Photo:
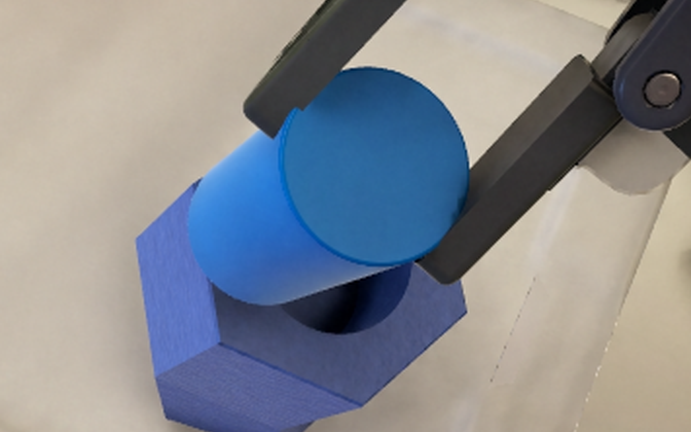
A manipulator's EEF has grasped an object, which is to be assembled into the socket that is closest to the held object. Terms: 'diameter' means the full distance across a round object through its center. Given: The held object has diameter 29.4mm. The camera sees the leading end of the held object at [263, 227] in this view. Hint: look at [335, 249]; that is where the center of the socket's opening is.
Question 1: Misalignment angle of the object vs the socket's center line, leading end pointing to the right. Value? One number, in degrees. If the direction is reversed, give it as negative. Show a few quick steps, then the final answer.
Leading end at [263, 227]
50 mm back along its center line: [356, 176]
If it were straight, that would be at [372, 147]
The difference has a component of 16.6 px to the left
At about 6.11 px/mm, that's 16.6 / 6.11 = 2.7 mm
Its rear end leans asin(2.7 / 50) = 3° that way, so its leading end points to the right
So: 3
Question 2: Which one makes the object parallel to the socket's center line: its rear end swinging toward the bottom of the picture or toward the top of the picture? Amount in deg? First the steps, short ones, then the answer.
Leading end at [263, 227]
50 mm back along its center line: [356, 176]
If it were straight, that would be at [372, 147]
The difference has a component of 30.2 px toward the bottom of the picture
At about 6.3 px/mm, that's 30.2 / 6.3 = 4.8 mm
Its rear end leans asin(4.8 / 50) = 6° that way, so its leading end points toward the top of the picture
So: Up, 6°
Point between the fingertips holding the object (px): [347, 182]
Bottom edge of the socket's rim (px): [335, 334]
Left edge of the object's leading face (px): [187, 220]
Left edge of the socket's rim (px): [254, 241]
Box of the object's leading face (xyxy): [187, 150, 337, 305]
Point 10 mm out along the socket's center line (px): [354, 238]
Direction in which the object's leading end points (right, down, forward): [-0.32, 0.17, 0.93]
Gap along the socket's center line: 11.3 mm
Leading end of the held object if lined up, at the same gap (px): [357, 236]
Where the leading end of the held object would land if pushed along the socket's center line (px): [244, 240]
